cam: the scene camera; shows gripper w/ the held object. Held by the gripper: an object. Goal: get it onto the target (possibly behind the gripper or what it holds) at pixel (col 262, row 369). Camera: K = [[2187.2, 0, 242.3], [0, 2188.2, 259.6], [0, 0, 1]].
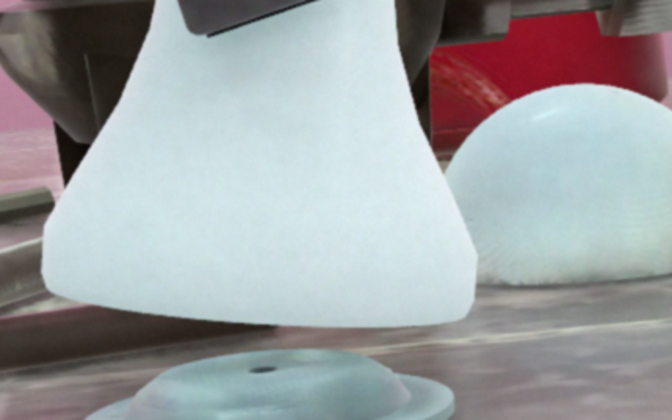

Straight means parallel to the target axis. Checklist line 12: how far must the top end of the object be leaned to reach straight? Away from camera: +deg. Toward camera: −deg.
-2°
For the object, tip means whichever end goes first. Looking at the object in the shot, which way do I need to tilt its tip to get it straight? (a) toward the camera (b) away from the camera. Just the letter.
b
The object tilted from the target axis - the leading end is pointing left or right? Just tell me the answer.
Left
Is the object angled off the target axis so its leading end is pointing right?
No
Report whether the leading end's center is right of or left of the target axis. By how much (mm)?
0.0 mm
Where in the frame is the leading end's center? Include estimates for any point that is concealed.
(256, 298)
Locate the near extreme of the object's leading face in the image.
(260, 324)
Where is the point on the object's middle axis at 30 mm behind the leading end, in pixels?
(271, 74)
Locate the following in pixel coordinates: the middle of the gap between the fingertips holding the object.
(297, 6)
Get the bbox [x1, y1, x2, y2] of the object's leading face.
[42, 272, 471, 328]
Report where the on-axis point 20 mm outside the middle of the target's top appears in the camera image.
(249, 223)
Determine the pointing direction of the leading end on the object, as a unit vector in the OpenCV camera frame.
[-0.06, 0.99, 0.09]
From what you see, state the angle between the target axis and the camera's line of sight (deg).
79 degrees
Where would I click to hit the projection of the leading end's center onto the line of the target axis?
(256, 298)
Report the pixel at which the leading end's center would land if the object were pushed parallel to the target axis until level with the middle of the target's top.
(263, 369)
